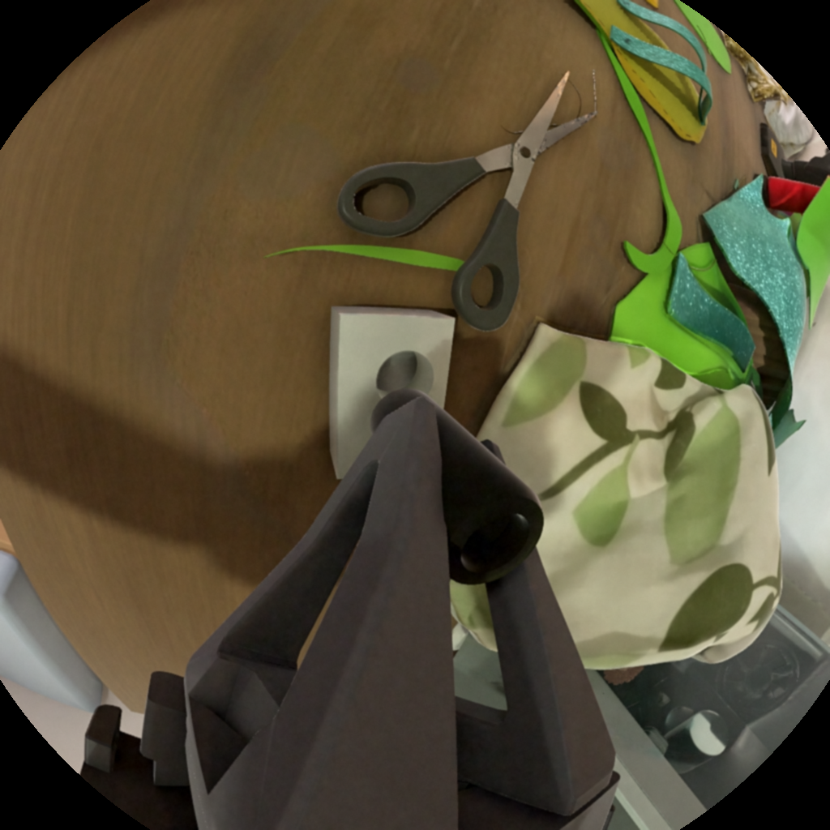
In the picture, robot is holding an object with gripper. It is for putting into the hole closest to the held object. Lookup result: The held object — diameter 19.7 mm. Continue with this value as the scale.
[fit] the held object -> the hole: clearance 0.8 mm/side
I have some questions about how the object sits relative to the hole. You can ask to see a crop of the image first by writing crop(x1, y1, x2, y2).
crop(260, 310, 570, 620)
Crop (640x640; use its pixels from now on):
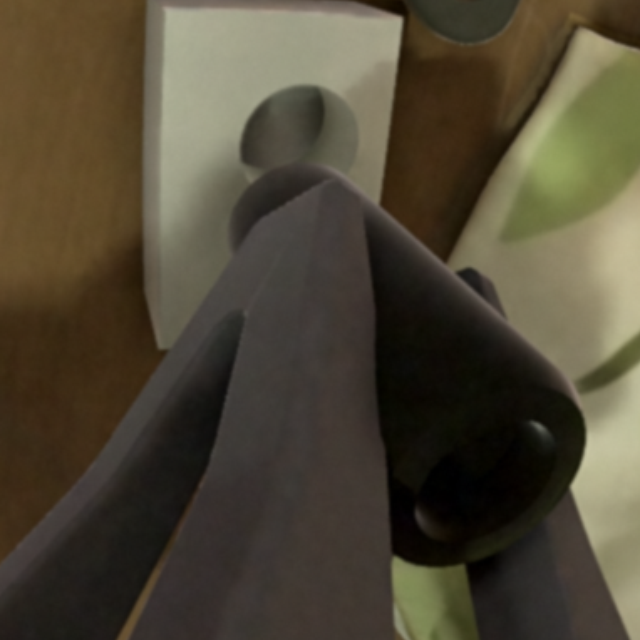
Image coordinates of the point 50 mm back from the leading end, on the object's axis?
[463, 451]
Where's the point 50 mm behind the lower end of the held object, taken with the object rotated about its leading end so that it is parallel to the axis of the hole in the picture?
[478, 473]
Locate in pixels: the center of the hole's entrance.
[300, 145]
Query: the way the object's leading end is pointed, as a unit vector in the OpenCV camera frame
[-0.30, -0.34, 0.89]
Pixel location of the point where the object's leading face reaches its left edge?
[226, 235]
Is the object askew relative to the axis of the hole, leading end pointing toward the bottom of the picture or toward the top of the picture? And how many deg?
Down, 4°
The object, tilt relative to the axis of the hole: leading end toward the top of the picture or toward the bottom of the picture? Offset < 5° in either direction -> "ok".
ok
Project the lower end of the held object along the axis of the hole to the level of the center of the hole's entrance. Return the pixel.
[251, 167]
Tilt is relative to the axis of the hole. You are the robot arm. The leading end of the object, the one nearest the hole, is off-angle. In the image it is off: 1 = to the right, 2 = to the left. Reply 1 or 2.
1
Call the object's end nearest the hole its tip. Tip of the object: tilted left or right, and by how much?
Right by 2°
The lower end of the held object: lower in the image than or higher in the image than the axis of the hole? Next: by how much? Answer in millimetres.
Lower, 3.0 mm
